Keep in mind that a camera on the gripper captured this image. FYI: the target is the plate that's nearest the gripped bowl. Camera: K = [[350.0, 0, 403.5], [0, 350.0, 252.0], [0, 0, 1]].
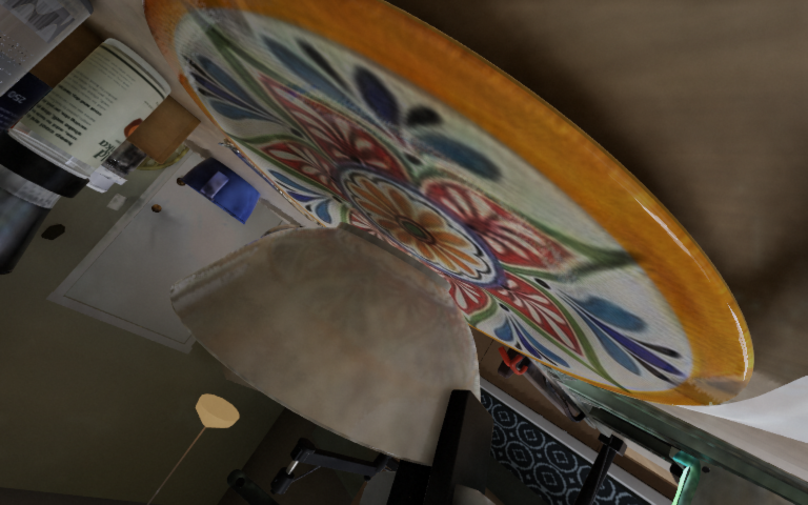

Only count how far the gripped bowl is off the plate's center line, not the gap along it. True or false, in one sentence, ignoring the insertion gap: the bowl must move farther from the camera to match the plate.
True, it must move farther from the camera.
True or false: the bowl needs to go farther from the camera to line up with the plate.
True
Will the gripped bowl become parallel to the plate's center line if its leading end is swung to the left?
No
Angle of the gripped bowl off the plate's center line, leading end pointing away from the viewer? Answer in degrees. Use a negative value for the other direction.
-4
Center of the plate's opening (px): (403,246)
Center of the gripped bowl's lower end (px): (395,255)
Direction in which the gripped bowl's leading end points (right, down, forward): [0.50, -0.86, 0.12]
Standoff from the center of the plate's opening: 9.3 mm
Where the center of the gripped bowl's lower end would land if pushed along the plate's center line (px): (406,239)
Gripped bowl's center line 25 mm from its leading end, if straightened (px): (364,299)
